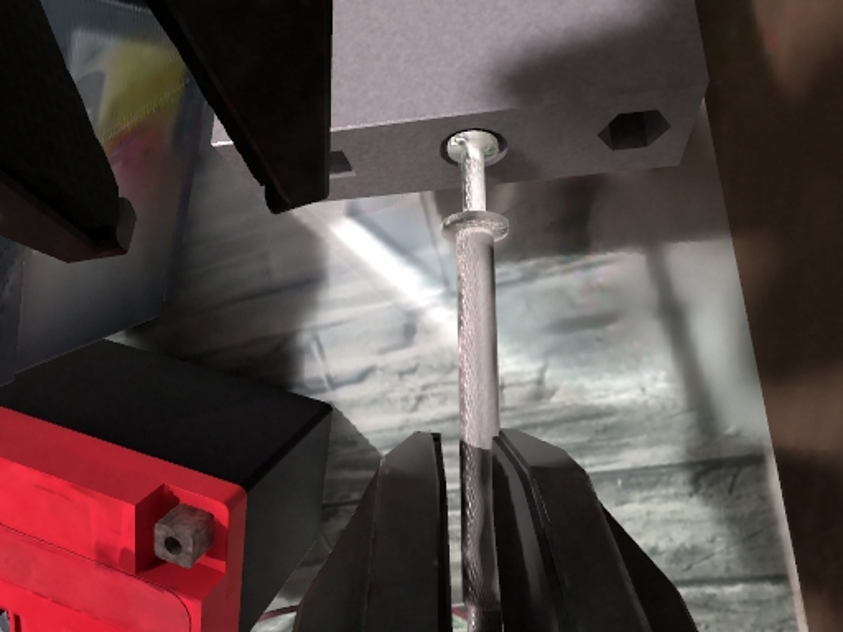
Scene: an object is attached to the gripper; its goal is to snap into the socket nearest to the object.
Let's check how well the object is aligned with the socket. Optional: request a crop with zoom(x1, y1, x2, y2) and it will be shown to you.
zoom(230, 30, 620, 420)
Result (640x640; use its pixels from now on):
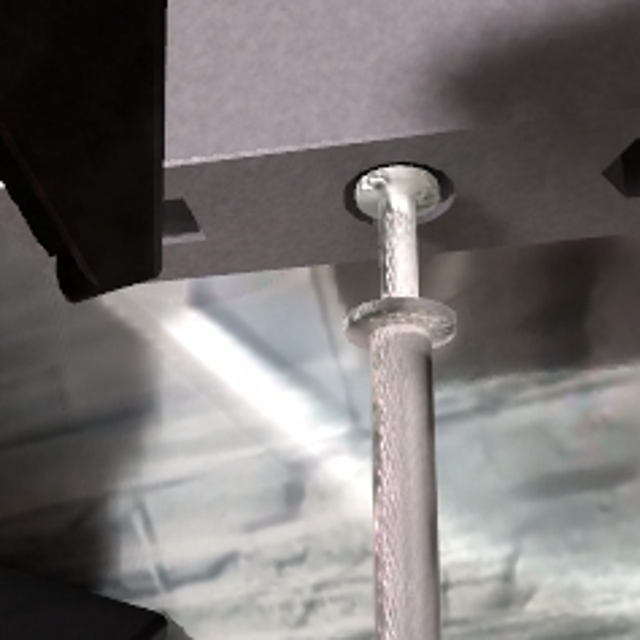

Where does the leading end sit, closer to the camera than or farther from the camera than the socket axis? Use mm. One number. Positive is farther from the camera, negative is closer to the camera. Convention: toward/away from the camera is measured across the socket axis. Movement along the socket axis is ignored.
-3.3

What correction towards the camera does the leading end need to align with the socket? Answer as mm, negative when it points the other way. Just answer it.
-3.3

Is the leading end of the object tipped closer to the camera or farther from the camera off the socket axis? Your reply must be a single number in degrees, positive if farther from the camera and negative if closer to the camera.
-4

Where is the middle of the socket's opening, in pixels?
(398, 196)

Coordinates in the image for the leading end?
(397, 188)

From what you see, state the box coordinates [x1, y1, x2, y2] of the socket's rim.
[343, 162, 454, 227]

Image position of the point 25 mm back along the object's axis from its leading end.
(401, 383)

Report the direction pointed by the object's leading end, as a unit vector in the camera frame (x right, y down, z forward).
[0.00, -0.96, 0.26]

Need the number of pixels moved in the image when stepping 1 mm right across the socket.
8.1

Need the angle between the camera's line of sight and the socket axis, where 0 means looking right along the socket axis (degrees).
56

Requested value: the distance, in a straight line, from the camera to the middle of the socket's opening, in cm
12.9 cm

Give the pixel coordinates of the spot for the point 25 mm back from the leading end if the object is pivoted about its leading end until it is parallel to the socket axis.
(402, 378)

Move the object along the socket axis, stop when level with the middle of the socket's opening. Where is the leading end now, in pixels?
(396, 180)
